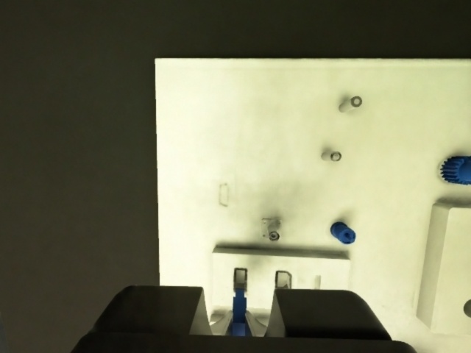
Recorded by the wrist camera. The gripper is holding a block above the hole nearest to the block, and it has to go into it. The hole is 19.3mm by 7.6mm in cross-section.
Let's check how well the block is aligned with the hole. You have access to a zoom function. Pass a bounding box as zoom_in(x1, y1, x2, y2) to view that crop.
zoom_in(200, 250, 300, 350)
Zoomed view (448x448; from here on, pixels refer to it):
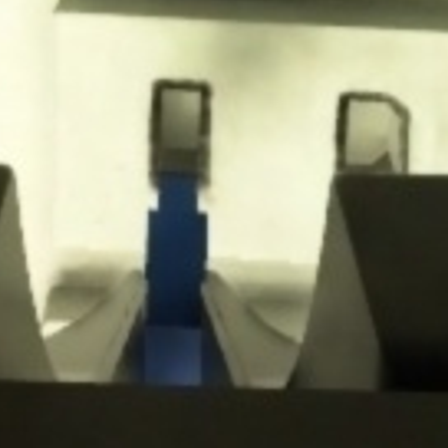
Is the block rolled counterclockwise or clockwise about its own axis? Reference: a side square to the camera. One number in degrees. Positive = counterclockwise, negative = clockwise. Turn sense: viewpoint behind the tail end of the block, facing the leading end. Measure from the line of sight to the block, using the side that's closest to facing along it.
-1
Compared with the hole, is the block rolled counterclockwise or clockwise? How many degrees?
Clockwise, 1°
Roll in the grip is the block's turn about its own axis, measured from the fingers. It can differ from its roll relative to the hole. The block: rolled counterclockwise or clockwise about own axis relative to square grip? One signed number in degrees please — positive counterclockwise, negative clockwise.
-2
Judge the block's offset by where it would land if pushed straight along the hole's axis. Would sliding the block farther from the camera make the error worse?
Yes
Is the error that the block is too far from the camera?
Yes
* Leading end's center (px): (176, 222)
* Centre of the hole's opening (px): (179, 137)
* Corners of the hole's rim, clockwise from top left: (161, 89), (200, 91), (197, 184), (158, 181)
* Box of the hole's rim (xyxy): [158, 89, 200, 184]
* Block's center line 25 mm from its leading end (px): (172, 349)
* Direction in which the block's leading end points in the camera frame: [0.04, -0.09, 1.00]
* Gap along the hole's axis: 19 mm
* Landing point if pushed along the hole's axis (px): (179, 148)
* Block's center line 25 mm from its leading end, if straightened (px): (170, 353)
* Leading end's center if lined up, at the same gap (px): (176, 209)
